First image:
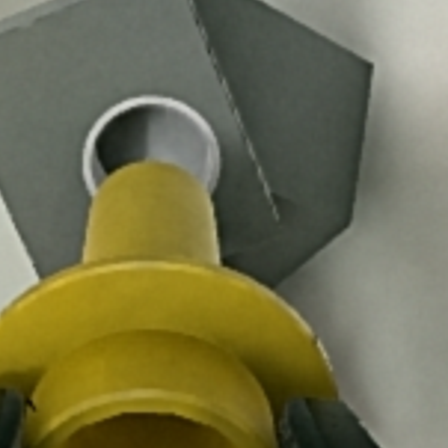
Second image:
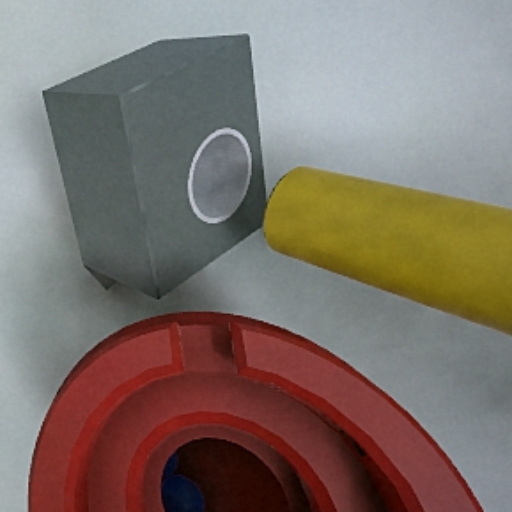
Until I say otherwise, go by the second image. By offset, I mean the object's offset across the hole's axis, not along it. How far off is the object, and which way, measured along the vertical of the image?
4.3 mm toward the bottom
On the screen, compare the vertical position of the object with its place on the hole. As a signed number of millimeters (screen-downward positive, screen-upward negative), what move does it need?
-4.3 mm
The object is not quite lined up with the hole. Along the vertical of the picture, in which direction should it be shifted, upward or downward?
Upward
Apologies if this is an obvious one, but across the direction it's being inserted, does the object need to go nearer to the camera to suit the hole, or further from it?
nearer
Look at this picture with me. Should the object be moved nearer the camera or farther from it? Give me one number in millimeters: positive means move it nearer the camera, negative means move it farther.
+0.8 mm
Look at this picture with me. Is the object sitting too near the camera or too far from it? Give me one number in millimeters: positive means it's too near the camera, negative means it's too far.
-0.8 mm
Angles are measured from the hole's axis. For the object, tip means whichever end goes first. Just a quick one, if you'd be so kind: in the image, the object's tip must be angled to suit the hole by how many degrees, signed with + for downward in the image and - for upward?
+4°
